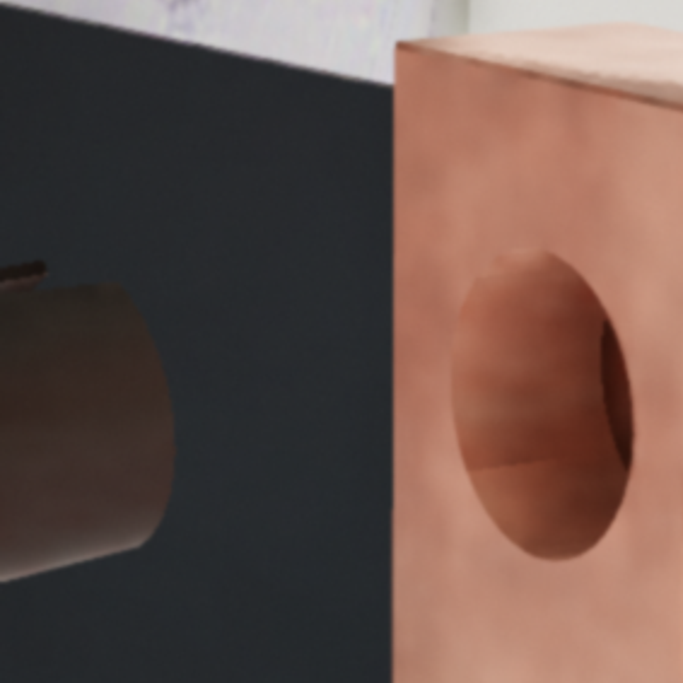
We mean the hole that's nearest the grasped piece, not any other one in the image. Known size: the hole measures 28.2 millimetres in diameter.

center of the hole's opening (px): (540, 404)
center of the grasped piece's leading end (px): (91, 403)
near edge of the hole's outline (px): (631, 393)
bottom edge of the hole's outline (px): (561, 561)
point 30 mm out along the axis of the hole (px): (254, 444)
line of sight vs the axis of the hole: 55°
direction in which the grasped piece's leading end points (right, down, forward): [0.77, -0.20, 0.60]
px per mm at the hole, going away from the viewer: 6.4
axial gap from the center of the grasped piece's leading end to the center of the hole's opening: 41.7 mm
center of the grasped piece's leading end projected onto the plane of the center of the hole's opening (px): (492, 350)
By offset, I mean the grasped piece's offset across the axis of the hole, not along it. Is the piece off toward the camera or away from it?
away
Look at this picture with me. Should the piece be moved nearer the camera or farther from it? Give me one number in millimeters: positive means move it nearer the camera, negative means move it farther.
+6.3 mm
